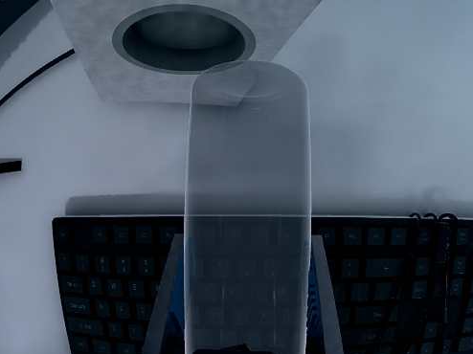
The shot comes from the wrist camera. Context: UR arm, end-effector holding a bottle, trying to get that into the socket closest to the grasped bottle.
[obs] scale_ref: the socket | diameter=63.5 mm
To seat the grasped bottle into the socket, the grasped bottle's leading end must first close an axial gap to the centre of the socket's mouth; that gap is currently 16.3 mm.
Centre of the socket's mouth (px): (183, 45)
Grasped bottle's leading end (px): (249, 84)
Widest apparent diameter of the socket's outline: 124 px
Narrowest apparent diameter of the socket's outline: 60 px
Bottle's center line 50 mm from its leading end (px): (248, 173)
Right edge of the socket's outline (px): (245, 47)
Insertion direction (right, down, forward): [0.02, -1.00, -0.06]
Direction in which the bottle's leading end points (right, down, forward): [0.02, -1.00, -0.01]
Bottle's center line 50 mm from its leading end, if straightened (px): (248, 174)
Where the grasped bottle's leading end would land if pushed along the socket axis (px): (250, 58)
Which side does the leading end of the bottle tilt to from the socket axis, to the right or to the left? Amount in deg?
0°
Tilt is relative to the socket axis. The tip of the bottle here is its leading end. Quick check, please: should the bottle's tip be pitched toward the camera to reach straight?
Yes
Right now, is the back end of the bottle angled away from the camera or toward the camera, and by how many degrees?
Toward the camera, 3 degrees
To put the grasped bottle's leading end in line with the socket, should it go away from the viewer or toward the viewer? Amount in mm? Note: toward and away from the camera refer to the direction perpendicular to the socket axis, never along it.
Toward, 12.1 mm
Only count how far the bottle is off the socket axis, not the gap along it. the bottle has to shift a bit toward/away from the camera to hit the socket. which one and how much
toward, 12.1 mm
